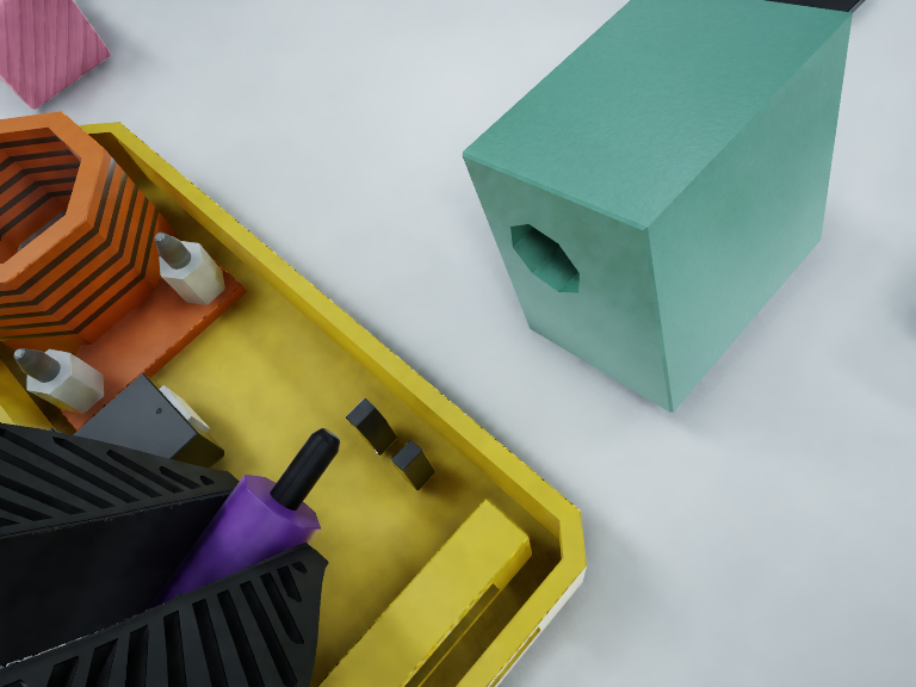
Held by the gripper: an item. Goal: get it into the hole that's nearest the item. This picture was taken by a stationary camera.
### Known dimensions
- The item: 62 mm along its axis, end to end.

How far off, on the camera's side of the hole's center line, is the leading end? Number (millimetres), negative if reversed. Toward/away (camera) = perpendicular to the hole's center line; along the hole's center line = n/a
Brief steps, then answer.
Leading end at x=331, y=433, hole at x=544, y=259
Gap along the axis ≈ 53.7 mm
Pushed straight in, it lands at x=524, y=244
Its miss has a component of 3.8 px away from the camera
Scale that way ≈ 2.03 px/mm
Offset = 3.8 / 2.03 = 1.9 mm
Answer: -1.9
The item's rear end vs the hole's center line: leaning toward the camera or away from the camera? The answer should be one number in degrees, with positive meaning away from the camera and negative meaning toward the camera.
11
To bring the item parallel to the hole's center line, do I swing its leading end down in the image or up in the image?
Down
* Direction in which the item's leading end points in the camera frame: [0.58, -0.81, 0.05]
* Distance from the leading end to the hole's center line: 5.4 mm
